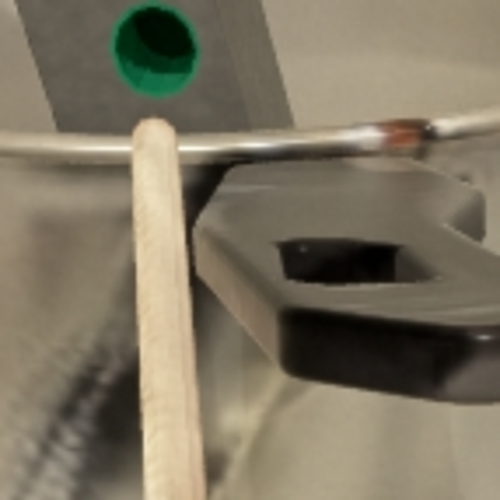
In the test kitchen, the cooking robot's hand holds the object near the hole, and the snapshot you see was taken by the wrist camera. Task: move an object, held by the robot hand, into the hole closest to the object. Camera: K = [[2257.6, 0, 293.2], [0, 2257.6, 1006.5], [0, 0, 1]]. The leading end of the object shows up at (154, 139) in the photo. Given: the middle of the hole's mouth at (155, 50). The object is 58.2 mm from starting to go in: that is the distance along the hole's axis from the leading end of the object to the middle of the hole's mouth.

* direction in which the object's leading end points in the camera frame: [-0.06, -0.65, 0.75]
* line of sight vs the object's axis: 20°
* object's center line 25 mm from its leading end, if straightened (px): (124, 208)
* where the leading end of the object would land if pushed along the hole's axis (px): (207, 13)
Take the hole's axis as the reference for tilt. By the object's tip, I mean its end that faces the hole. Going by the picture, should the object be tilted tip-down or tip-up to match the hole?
tip-down
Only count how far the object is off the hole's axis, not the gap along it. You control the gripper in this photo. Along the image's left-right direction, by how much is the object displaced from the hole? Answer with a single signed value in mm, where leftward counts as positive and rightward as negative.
-7 mm
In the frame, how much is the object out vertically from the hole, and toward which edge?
5 mm, toward the top edge
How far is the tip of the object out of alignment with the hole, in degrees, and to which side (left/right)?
8 degrees, left
